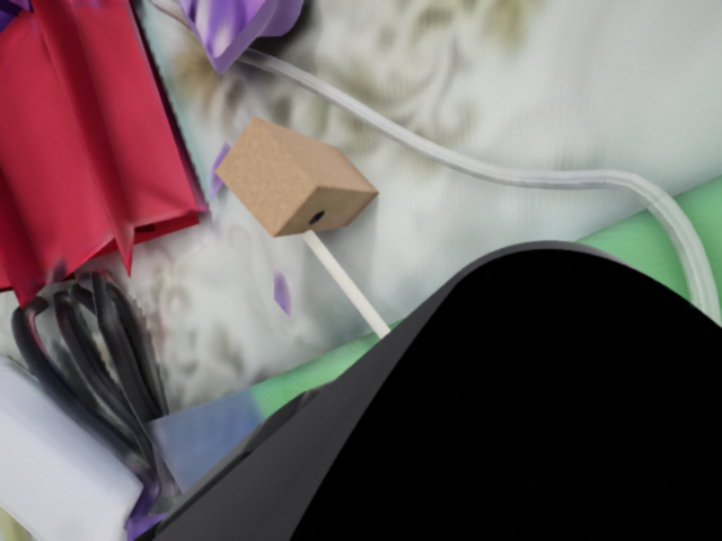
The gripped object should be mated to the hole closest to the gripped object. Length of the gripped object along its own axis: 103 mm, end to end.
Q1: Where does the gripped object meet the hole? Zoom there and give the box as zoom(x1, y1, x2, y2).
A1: zoom(260, 200, 380, 320)
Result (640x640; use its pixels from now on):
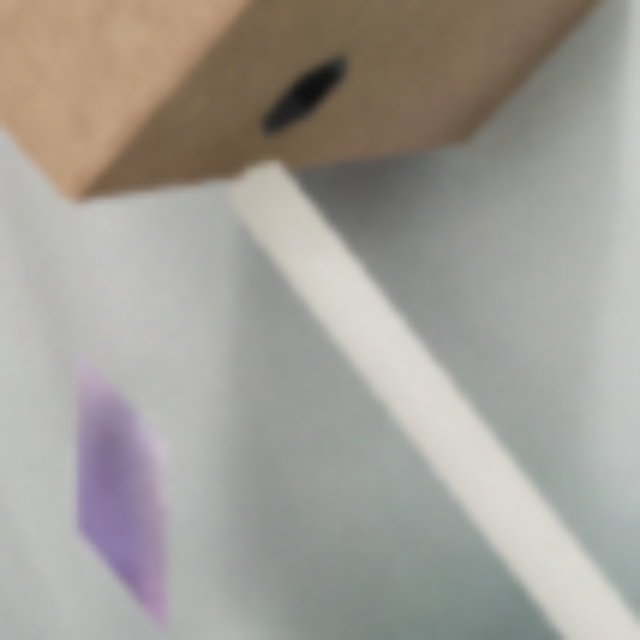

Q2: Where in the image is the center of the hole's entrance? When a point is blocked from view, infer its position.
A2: (305, 96)

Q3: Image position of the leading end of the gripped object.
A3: (252, 181)

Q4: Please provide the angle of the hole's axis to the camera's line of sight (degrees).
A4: 74

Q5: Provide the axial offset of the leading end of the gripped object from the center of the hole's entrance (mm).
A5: 1.7

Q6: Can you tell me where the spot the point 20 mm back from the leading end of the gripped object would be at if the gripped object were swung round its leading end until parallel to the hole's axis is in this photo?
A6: (473, 428)

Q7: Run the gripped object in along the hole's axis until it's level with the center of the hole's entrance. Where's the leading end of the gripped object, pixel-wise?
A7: (234, 160)

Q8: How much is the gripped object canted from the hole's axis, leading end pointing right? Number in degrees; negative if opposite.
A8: 3

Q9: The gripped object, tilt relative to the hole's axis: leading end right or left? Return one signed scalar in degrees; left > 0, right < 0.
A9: -3

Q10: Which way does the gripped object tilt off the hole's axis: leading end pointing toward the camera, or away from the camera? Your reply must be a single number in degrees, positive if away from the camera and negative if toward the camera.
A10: 9

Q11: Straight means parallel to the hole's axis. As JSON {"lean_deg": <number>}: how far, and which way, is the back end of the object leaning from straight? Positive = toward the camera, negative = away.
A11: {"lean_deg": 9}
